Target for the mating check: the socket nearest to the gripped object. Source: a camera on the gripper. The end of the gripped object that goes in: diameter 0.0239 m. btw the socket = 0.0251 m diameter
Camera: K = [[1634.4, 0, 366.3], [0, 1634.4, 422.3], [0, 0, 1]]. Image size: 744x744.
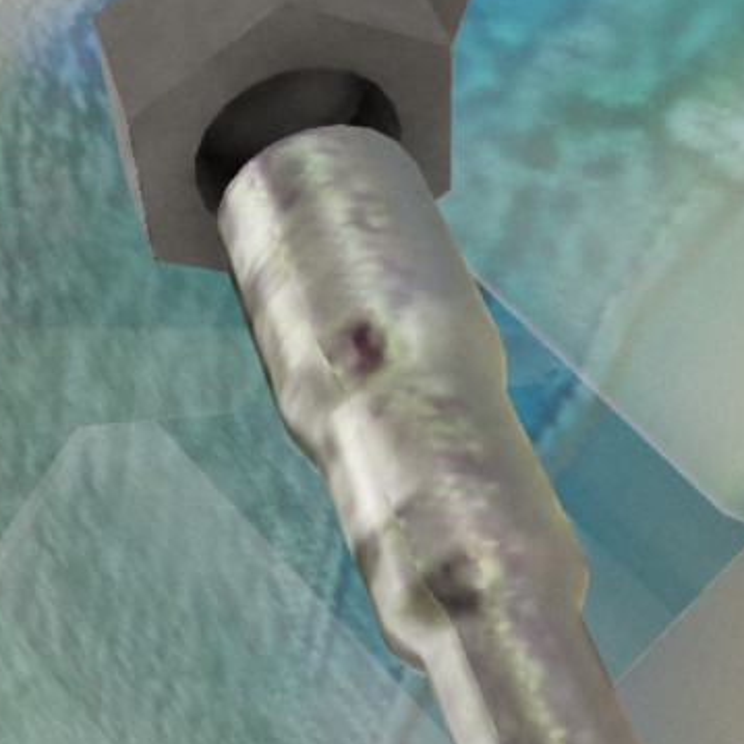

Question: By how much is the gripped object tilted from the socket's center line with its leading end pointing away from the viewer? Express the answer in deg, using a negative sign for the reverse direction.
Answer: 0
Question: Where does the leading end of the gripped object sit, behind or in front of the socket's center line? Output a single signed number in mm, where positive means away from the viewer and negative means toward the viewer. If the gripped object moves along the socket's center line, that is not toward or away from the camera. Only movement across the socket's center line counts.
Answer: -2
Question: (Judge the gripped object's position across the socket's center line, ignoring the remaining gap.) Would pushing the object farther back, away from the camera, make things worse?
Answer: No
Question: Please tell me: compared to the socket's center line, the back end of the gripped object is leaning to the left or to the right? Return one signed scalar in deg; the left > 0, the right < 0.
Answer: 1
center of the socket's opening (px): [299, 156]
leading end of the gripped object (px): [318, 208]
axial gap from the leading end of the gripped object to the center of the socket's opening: 11 mm
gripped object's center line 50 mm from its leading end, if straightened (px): [468, 549]
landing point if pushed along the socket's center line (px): [291, 147]
